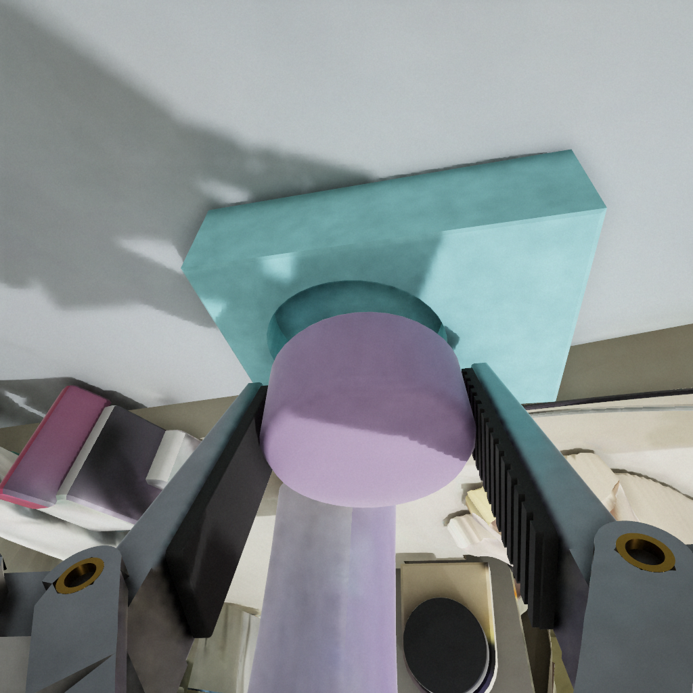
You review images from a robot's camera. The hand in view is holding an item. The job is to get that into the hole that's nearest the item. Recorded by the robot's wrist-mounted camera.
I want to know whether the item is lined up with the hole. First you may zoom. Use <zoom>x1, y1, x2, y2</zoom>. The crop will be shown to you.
<zoom>70, 160, 470, 560</zoom>
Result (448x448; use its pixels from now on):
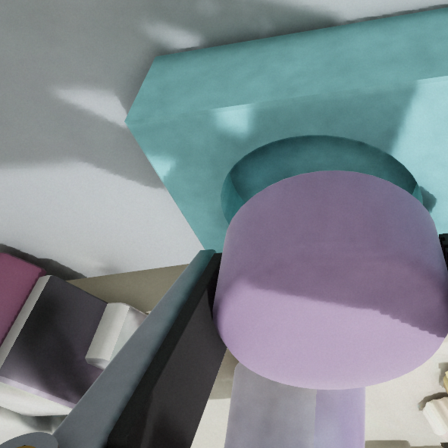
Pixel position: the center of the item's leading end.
[330, 249]
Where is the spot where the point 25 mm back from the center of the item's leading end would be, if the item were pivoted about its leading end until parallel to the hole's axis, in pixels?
[327, 336]
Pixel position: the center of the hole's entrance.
[320, 211]
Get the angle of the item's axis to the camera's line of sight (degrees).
48°
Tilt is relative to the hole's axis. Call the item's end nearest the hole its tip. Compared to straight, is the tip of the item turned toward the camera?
No
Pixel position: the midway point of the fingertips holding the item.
[334, 268]
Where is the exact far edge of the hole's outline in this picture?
[318, 267]
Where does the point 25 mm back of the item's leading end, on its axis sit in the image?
[334, 330]
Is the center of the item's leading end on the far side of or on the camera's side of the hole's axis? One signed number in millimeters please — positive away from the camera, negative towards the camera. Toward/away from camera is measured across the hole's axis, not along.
+0.2
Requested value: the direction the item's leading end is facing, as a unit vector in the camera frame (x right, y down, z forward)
[0.00, -0.68, 0.73]
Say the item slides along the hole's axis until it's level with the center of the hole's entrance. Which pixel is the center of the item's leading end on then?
[332, 212]
